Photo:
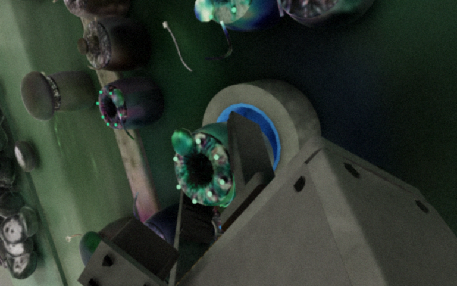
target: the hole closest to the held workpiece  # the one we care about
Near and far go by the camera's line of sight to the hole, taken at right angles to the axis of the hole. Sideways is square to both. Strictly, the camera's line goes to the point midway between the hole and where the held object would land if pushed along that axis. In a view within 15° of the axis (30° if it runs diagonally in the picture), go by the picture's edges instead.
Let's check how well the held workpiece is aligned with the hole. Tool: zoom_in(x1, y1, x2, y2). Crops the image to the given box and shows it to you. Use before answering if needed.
zoom_in(180, 90, 330, 240)
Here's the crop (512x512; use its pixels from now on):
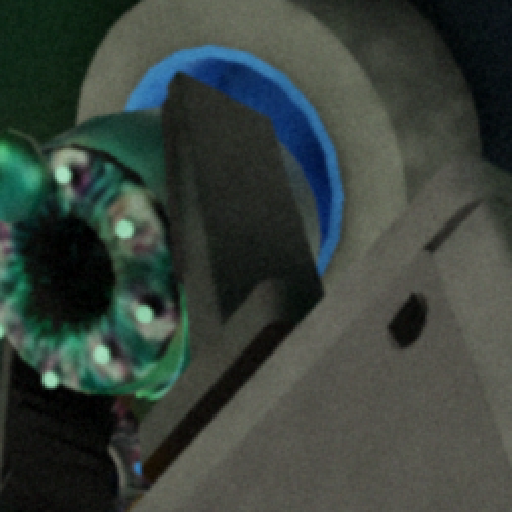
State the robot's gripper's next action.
Tilt the held workpiece's back end 5° down in the image and 6° away from the camera, pivoting on its leading end. Move the held workpiece 7.9 mm up in the image and 1.5 mm away from the camera. Then guide it straight in.
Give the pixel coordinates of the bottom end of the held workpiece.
(216, 226)
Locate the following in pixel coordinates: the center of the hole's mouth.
(221, 182)
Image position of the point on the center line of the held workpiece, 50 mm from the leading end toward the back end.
(57, 275)
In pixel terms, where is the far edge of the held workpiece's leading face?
(131, 263)
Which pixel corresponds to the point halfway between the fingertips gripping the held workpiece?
(133, 223)
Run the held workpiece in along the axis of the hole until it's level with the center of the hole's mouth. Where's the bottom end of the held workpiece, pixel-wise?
(242, 213)
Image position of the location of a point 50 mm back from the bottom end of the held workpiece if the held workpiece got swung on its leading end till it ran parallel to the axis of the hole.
(47, 308)
